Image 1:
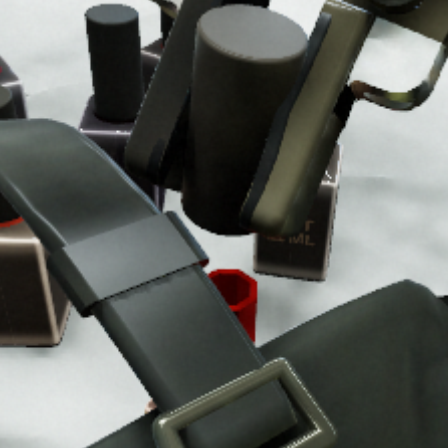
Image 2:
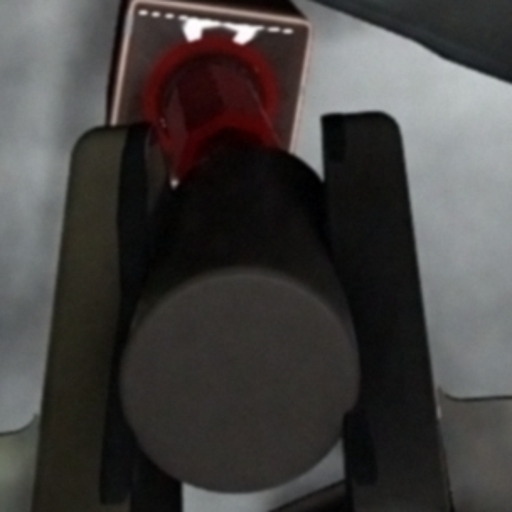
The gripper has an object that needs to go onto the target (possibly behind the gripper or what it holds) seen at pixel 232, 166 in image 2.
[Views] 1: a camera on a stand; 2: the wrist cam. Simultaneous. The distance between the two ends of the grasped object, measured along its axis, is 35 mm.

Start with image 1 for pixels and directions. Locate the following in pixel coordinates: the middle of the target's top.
(226, 289)
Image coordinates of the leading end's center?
(228, 205)
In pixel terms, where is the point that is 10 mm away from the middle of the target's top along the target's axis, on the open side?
(227, 250)
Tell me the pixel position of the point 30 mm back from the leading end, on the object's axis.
(250, 59)
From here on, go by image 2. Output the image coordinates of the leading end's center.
(250, 226)
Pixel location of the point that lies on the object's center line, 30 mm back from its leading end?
(242, 355)
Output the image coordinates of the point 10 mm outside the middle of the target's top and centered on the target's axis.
(240, 193)
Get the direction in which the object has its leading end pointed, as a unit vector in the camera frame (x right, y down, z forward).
[-0.10, -0.12, 0.99]
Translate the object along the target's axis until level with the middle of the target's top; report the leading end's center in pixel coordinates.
(231, 166)
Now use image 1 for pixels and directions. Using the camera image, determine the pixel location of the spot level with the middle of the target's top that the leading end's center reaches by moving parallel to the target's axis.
(226, 289)
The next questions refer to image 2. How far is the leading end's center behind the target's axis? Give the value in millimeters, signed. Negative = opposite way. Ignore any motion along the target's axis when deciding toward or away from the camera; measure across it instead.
0
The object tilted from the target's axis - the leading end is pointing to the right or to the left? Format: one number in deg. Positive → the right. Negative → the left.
7
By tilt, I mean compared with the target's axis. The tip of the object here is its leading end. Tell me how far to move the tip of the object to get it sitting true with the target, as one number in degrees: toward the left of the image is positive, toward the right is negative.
7°
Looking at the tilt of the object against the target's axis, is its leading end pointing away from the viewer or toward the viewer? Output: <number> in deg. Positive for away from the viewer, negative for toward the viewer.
3
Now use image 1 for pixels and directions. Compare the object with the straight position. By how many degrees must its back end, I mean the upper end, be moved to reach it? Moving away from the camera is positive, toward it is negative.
+5°
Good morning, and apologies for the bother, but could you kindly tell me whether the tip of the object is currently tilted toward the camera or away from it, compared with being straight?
Away
